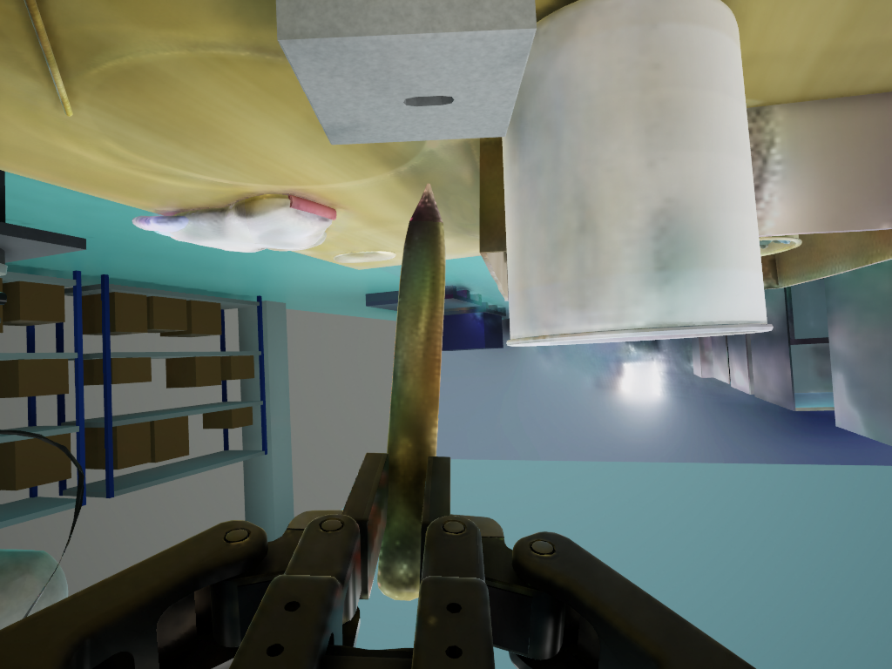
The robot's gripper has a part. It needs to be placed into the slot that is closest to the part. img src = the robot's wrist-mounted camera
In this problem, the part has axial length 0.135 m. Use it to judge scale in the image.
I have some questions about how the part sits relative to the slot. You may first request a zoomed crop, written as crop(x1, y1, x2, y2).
crop(270, 50, 580, 360)
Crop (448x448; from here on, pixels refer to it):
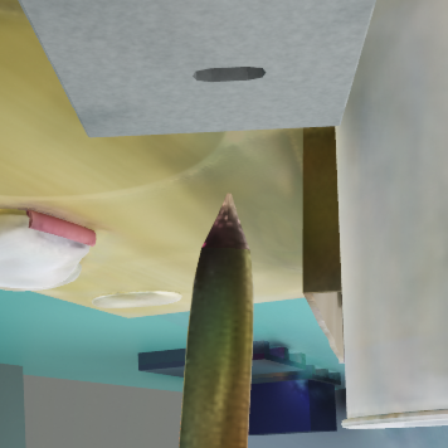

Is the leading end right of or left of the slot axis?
Left

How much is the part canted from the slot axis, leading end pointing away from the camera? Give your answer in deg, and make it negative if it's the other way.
12

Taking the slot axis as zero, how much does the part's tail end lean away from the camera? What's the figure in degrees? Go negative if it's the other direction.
-12

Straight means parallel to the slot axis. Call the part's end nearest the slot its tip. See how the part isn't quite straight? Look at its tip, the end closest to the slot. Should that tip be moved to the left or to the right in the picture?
Left
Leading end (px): [229, 193]
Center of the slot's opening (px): [229, 74]
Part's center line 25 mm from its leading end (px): [222, 287]
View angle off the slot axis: 64°
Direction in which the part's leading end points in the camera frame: [0.05, -0.96, 0.26]
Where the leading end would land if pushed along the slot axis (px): [223, 74]
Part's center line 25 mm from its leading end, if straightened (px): [234, 294]
